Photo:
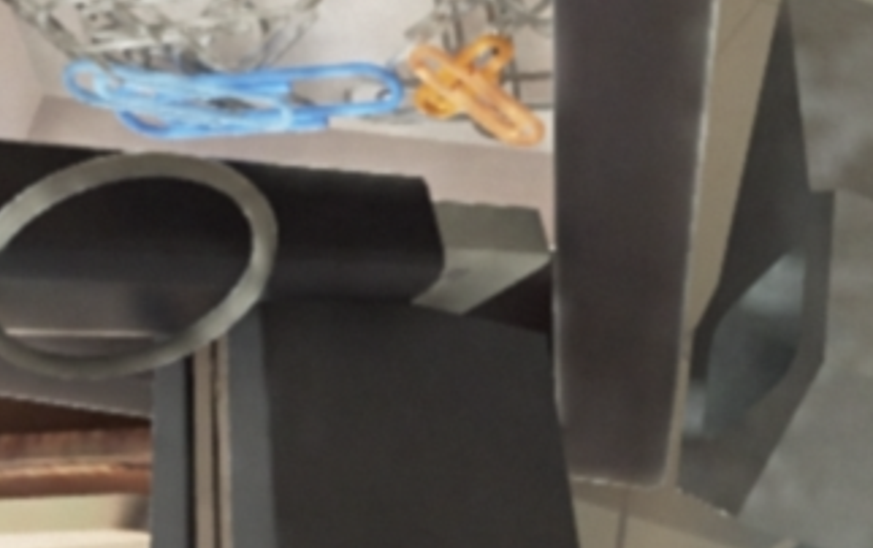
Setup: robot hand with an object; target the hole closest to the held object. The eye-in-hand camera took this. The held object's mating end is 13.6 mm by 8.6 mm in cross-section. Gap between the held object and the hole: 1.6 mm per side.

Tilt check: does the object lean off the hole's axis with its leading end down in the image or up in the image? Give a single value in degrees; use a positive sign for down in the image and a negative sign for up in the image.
-11

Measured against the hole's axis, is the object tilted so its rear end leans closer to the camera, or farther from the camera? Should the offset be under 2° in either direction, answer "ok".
closer

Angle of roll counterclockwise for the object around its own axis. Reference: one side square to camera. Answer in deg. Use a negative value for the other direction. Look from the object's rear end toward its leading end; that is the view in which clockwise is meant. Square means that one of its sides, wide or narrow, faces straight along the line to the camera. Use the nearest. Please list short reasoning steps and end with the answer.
Across its leading end, its midline runs from (487, 235) to (501, 290)
Square to the camera, that would run from (495, 233) to (493, 292)
So it's rolled about 25° counterclockwise
=> 25

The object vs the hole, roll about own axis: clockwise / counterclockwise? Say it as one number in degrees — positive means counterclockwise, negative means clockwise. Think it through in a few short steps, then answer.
Across its leading end, its midline runs from (487, 235) to (501, 290)
Matched to the hole, that would run from (487, 235) to (501, 290)
So it's rolled about 0°
=> 0

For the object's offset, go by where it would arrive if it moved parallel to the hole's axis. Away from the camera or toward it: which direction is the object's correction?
Away from the camera.

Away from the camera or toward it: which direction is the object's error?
Toward the camera.

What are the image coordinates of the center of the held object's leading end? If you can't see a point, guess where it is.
(494, 263)

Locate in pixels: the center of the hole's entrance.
(752, 344)

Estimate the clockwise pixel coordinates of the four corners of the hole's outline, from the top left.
(713, 324), (807, 233), (797, 368), (699, 451)

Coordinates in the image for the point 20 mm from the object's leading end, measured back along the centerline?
(282, 252)

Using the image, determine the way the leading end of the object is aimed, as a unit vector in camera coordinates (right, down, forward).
[0.76, 0.10, 0.64]

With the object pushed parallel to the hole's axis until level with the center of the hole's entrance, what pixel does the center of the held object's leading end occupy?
(762, 353)
